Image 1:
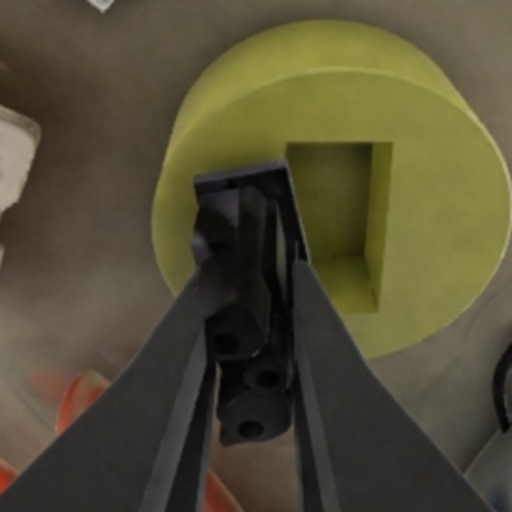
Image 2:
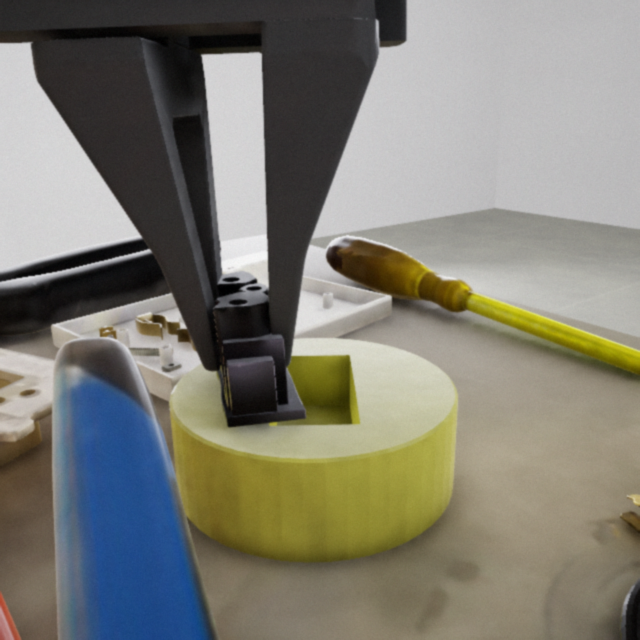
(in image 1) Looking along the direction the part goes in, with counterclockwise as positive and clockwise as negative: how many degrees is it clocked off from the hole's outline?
12°

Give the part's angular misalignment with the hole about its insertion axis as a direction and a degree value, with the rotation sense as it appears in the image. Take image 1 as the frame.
anticlockwise 12 deg

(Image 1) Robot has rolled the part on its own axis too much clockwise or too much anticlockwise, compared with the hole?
anticlockwise

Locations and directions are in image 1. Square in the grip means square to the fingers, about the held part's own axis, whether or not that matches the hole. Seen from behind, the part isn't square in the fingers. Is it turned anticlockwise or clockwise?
anticlockwise

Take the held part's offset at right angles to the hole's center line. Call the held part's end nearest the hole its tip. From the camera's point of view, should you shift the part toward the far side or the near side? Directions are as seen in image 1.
The near side

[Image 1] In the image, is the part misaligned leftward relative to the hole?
Yes

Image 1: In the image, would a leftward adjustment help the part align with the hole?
No
